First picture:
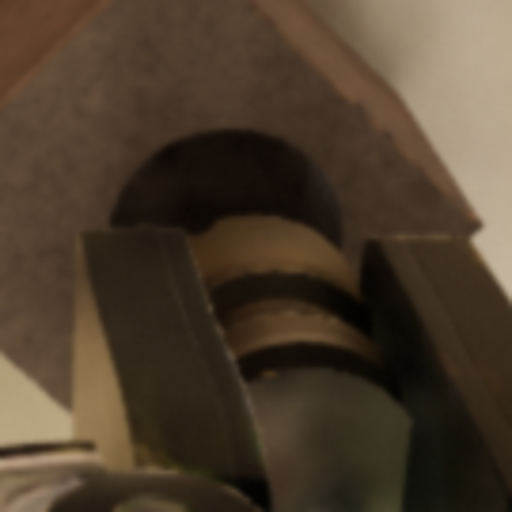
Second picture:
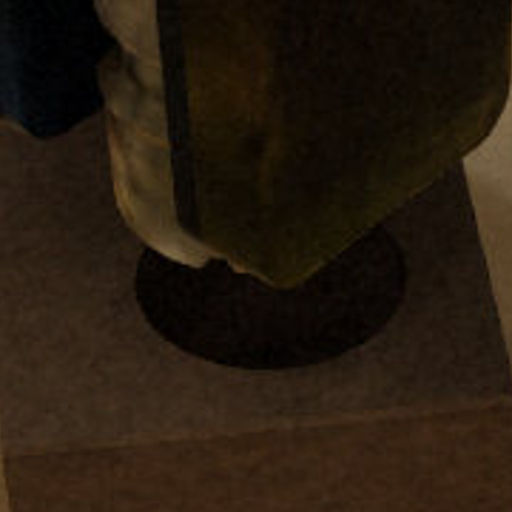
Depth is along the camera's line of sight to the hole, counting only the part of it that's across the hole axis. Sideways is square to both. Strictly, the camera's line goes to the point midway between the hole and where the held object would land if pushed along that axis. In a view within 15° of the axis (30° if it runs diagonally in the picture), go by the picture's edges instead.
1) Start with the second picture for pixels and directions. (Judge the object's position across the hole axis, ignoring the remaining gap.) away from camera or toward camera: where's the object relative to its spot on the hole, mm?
toward camera, 1.7 mm
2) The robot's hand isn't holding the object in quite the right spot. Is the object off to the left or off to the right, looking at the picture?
It's off to the left.
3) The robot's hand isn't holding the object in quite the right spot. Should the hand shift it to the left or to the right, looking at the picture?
It should shift it to the right.
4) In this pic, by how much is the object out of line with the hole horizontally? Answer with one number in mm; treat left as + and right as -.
+1.1 mm
